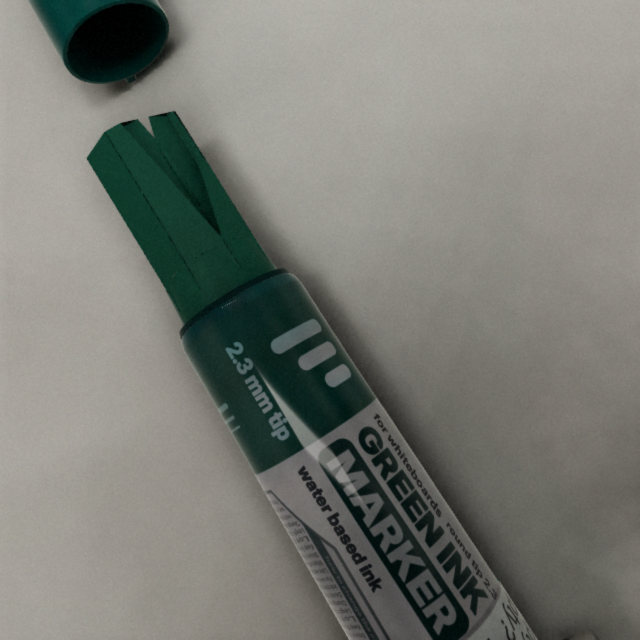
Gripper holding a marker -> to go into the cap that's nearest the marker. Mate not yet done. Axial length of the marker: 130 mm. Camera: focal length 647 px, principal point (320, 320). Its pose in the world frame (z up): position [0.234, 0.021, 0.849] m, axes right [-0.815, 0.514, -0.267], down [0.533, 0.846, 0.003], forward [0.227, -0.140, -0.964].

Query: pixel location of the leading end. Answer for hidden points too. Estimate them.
(135, 142)
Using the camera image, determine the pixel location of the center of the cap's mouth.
(117, 44)
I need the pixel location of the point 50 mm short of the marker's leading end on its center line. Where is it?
(311, 428)
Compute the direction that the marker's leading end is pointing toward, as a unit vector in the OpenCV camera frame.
[-0.53, -0.84, 0.08]
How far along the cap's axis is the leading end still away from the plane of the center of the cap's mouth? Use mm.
18 mm
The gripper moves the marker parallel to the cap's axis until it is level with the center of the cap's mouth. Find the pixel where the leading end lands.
(81, 50)
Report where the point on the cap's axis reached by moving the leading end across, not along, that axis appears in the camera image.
(170, 133)
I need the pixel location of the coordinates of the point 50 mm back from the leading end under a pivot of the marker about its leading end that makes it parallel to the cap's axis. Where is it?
(305, 432)
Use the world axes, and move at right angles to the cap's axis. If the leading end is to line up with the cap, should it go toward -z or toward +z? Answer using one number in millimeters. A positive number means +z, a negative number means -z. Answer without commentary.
-4
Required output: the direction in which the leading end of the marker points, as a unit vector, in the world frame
[0.00, -1.00, 0.06]
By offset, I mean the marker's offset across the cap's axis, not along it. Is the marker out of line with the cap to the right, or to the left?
left
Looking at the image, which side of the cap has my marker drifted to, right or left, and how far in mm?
Left, 5 mm
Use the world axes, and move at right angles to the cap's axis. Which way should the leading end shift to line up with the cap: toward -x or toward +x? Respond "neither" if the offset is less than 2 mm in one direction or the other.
-x
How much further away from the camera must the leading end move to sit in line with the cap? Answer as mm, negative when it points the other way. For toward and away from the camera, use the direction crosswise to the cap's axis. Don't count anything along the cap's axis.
3
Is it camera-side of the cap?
Yes.
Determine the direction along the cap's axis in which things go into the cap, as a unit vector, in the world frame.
[0.00, -1.00, 0.00]
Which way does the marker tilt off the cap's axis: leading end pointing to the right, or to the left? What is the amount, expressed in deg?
left, 1 degree
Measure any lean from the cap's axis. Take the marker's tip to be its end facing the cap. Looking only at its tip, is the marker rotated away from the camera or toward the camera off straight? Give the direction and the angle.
Toward the camera, 3°
